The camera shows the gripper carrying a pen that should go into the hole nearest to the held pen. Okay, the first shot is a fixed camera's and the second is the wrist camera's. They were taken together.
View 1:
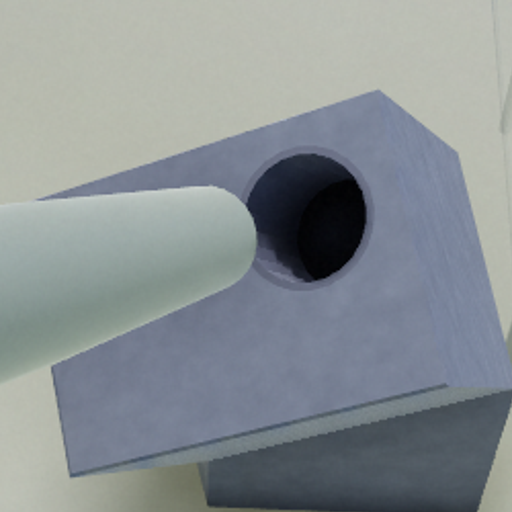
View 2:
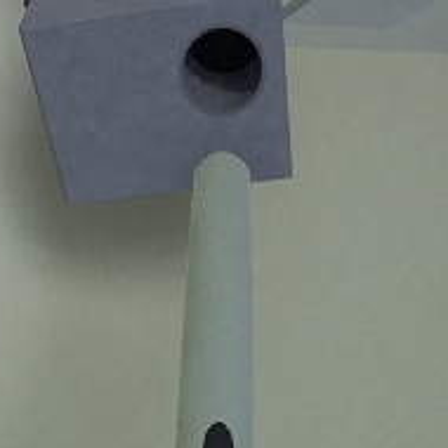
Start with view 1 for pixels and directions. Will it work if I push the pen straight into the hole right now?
No. Tilt the pen's back end 11 deg toward the top of the picture and 5 deg further from the camera, pivoting on its leading end. Shift the pen 4.9 mm toward the top of the picture and 3.0 mm further from the camera. Then guide it straight in.

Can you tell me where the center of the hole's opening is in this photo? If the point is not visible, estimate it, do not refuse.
(304, 217)

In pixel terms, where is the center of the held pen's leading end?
(215, 236)

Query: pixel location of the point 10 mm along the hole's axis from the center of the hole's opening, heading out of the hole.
(272, 205)

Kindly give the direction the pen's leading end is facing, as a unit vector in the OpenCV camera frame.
[0.31, -0.09, 0.95]

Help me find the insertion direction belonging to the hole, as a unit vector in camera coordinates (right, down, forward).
[0.34, 0.13, 0.93]

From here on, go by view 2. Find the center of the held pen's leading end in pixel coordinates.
(222, 170)

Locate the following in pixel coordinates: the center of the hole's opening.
(222, 71)

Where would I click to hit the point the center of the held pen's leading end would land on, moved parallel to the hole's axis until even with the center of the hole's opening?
(225, 102)

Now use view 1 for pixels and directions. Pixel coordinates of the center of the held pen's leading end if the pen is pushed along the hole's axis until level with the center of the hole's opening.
(313, 264)
